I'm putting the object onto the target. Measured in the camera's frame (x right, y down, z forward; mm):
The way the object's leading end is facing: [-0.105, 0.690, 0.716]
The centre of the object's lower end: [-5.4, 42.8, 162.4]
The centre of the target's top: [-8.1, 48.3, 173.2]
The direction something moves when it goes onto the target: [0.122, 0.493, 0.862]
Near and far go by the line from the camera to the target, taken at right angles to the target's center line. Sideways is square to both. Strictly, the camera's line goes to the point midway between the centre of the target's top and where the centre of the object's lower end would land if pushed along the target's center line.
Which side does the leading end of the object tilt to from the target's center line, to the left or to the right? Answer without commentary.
Left

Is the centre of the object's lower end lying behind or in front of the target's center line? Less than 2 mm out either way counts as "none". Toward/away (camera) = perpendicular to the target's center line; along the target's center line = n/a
In front

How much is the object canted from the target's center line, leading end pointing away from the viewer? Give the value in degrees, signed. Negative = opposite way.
-5

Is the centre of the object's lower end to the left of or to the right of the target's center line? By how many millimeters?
3.2 mm right
